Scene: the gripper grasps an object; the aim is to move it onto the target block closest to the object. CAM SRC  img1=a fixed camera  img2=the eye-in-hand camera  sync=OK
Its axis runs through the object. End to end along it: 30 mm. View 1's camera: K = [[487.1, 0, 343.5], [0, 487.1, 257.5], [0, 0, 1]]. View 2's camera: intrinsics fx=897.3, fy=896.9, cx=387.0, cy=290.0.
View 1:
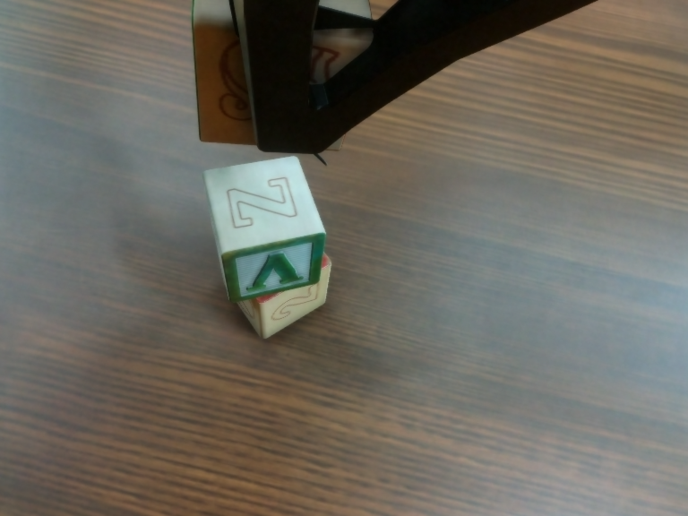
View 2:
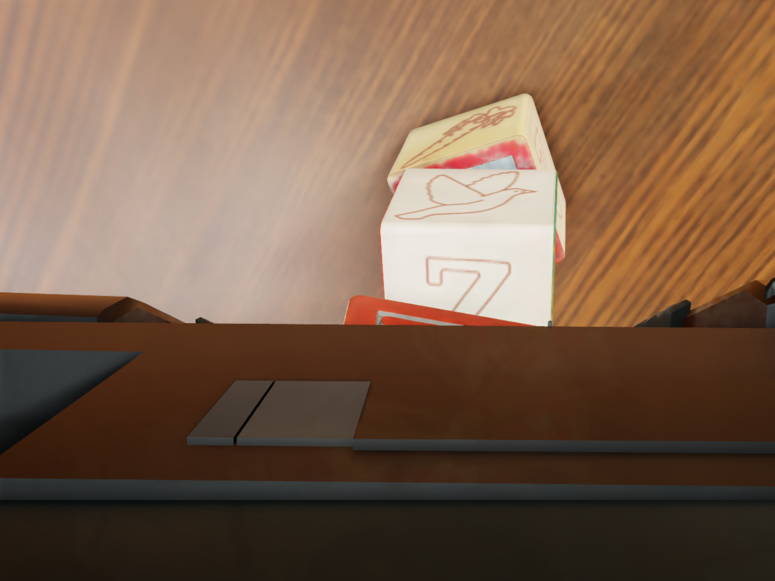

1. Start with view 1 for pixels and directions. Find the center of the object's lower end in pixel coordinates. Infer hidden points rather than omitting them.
(270, 97)
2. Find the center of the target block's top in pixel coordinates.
(262, 200)
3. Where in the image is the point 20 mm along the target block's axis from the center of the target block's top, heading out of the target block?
(260, 150)
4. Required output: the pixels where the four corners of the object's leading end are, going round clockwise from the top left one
(204, 43), (329, 57), (340, 154), (199, 145)
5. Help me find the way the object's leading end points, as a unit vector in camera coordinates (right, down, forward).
[-0.21, 0.44, 0.87]
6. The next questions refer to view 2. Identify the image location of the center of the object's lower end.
(439, 403)
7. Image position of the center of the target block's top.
(466, 302)
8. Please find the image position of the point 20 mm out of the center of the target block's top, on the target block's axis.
(453, 362)
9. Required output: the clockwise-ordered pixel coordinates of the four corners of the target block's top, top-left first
(377, 225), (556, 229), (551, 375), (386, 367)
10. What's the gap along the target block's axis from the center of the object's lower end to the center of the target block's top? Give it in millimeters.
35.7 mm
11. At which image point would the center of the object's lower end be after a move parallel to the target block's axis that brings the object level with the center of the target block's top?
(464, 287)
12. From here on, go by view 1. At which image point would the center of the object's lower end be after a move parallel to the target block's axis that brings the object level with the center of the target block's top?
(272, 197)
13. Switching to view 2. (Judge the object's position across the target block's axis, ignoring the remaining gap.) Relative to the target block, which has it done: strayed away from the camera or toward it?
toward
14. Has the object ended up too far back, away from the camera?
No
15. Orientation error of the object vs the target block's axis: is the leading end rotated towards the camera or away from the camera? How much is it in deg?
Away, 5°
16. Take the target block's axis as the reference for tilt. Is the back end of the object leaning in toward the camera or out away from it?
toward
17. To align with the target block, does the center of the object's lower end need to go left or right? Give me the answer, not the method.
Right
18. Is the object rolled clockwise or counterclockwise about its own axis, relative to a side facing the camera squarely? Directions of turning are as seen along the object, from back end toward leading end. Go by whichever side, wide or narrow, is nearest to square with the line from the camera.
Clockwise
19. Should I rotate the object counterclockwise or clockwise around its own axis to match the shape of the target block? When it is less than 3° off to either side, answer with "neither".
Counterclockwise
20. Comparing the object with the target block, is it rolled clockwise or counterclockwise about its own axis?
Clockwise
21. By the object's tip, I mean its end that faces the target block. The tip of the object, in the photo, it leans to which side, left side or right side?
left
